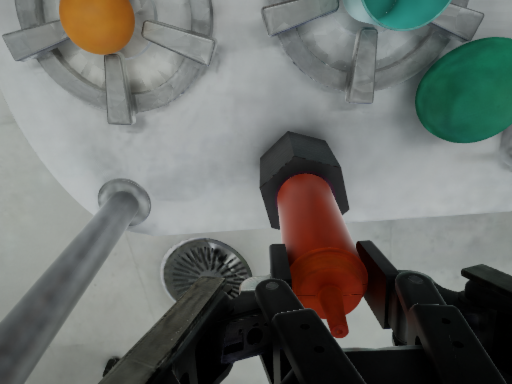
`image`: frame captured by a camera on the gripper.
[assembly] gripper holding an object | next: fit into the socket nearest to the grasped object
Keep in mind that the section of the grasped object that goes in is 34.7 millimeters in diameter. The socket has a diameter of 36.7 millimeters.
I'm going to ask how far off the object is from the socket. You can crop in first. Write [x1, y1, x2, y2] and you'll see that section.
[130, 110, 380, 360]
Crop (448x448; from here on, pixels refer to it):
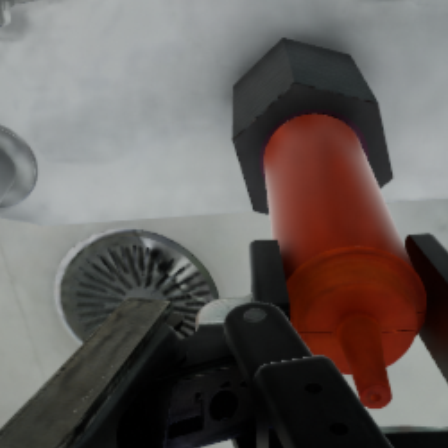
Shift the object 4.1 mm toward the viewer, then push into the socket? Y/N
No. That move goes the wrong way. Shift the object 4.1 mm away from the viewer. Then slide it straight in.
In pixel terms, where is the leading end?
[312, 158]
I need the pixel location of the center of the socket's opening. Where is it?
[313, 159]
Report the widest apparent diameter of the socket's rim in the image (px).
101 px
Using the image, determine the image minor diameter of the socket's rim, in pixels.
90 px
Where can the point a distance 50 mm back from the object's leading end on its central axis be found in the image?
[332, 233]
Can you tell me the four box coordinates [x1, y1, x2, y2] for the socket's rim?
[263, 113, 364, 203]
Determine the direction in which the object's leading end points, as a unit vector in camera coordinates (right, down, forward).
[0.01, -0.41, 0.91]
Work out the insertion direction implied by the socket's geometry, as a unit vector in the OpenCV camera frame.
[0.02, -0.40, 0.91]
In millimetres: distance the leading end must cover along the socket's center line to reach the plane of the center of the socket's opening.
7.3 mm
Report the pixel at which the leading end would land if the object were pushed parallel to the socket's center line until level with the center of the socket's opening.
[310, 150]
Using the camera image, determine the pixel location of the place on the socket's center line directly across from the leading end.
[316, 168]
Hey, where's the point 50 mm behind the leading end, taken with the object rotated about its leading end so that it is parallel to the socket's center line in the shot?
[331, 232]
